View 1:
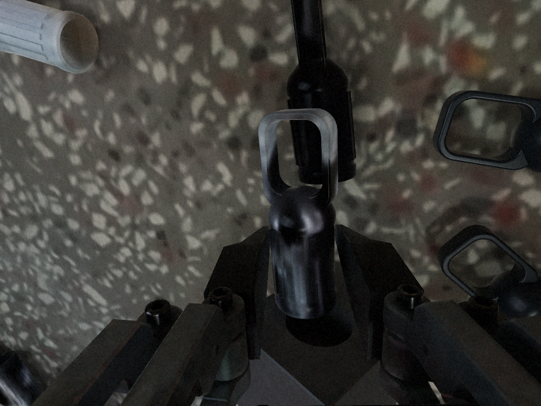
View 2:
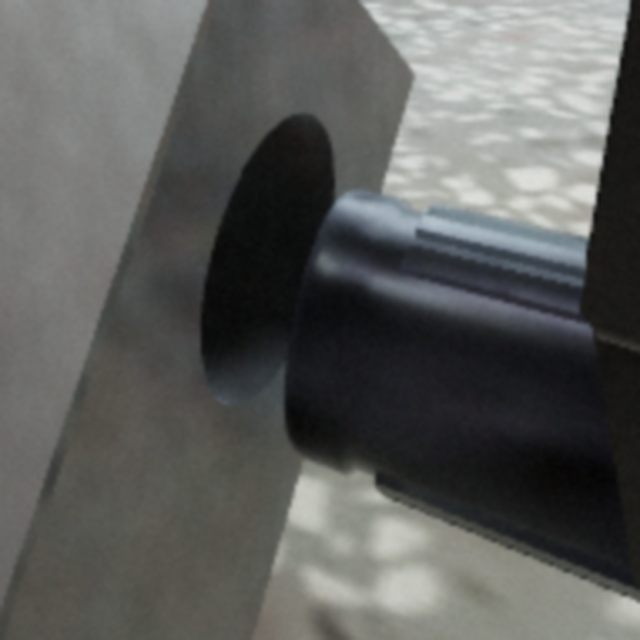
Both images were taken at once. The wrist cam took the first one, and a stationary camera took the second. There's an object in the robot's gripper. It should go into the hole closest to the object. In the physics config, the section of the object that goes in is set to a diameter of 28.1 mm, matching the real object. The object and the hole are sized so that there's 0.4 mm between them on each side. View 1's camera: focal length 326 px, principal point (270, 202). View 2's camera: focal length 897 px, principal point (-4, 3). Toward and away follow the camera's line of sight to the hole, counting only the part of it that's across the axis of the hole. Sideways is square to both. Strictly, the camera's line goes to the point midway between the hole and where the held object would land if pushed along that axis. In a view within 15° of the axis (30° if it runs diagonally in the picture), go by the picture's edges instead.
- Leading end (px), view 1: (305, 298)
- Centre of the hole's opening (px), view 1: (318, 320)
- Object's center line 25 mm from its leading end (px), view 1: (303, 249)
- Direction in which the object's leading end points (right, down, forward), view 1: [0.08, 0.94, 0.35]
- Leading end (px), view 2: (330, 319)
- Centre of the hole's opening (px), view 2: (275, 257)
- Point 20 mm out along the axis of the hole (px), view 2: (499, 339)
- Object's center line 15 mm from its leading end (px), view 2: (492, 370)
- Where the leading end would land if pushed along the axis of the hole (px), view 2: (300, 307)
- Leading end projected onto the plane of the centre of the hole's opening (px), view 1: (305, 304)
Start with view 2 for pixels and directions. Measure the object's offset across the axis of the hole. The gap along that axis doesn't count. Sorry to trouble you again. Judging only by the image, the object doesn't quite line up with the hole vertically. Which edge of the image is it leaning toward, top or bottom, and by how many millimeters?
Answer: Bottom, 4 mm
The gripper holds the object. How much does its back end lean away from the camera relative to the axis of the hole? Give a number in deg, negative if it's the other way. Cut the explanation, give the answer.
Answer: +4
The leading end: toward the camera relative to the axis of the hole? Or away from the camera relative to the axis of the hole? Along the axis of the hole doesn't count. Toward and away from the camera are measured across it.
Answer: Away
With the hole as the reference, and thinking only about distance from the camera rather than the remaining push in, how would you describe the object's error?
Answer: Further from the camera than the target
